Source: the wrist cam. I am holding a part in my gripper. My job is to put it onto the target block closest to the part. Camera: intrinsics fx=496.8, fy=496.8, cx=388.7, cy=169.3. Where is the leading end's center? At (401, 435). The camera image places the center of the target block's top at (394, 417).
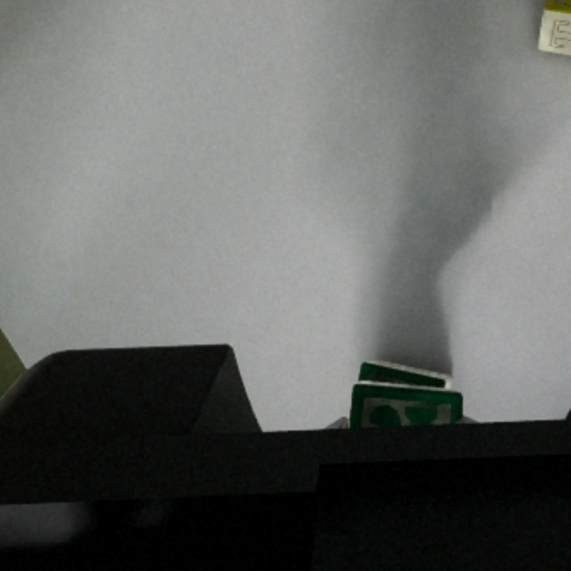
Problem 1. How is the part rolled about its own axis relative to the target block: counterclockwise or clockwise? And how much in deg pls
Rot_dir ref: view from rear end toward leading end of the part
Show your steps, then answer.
Across its leading end, its midline runs from (353, 431) to (449, 440)
Matched to the target block, that would run from (354, 425) to (448, 446)
So it's rolled about 6° counterclockwise
Final answer: 6 deg counterclockwise
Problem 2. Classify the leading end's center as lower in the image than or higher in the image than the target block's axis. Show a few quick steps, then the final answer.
Leading end at (401, 435), target block at (394, 417)
Gap along the axis ≈ 5.2 mm
Pushed straight on, it lands at (403, 433)
Its miss has a component of 15.4 px down in the image
Scale that way ≈ 3.42 px/mm
Offset = 15.4 / 3.42 = 4.5 mm
Final answer: lower
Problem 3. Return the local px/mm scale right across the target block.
3.0
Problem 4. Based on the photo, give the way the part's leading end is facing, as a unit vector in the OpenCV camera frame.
[0.00, 0.37, 0.93]
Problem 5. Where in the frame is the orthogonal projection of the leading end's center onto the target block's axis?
(391, 419)
